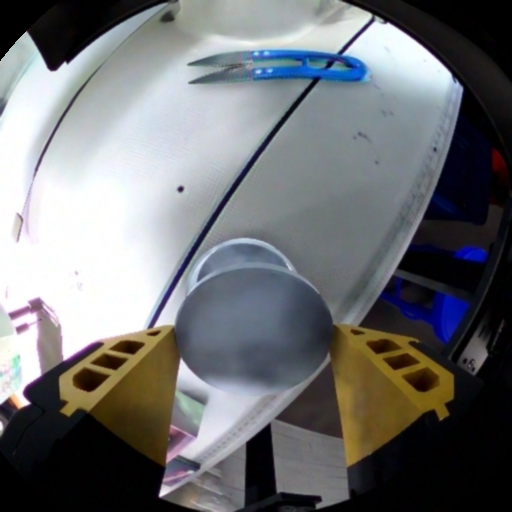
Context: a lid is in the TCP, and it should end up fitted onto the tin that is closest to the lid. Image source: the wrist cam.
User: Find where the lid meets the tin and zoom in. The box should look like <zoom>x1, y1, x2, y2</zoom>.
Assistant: <zoom>140, 120, 410, 390</zoom>
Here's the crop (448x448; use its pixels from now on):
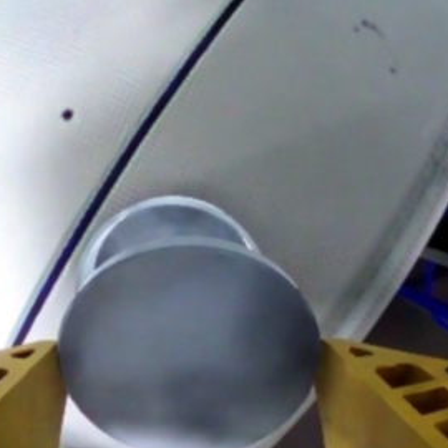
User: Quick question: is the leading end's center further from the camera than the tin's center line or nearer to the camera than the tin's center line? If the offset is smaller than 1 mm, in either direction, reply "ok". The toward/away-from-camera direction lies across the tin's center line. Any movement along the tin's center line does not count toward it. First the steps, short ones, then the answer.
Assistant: Leading end at [188, 357], tin at [171, 298]
Gap along the axis ≈ 24.9 mm
Pushed straight on, it lands at [188, 323]
Its miss has a component of 23.9 px further from the camera
Scale that way ≈ 2.84 px/mm
Offset = 23.9 / 2.84 = 8.4 mm
Answer: Further
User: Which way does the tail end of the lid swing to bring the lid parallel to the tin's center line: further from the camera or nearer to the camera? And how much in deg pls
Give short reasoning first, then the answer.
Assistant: If it were straight, the lid would be seen about 27° from end-on
It's seen about 35° from end-on
Its tail end leans 35 - 27 = 8° further from the camera, so its leading end points nearer to the camera
Answer: 8 degrees nearer
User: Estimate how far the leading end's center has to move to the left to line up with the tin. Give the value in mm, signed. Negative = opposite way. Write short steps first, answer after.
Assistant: Leading end at [188, 357], tin at [171, 298]
Gap along the axis ≈ 24.9 mm
Pushed straight on, it lands at [188, 323]
Its miss has a component of 19.1 px to the right
Scale that way ≈ 3.06 px/mm
Offset = 19.1 / 3.06 = 6.2 mm
Answer: 6.2
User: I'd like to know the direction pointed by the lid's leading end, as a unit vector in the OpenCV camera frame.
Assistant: [-0.01, -0.26, 0.97]
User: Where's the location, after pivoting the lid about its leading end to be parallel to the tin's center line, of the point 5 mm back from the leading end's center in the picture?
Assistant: [188, 366]
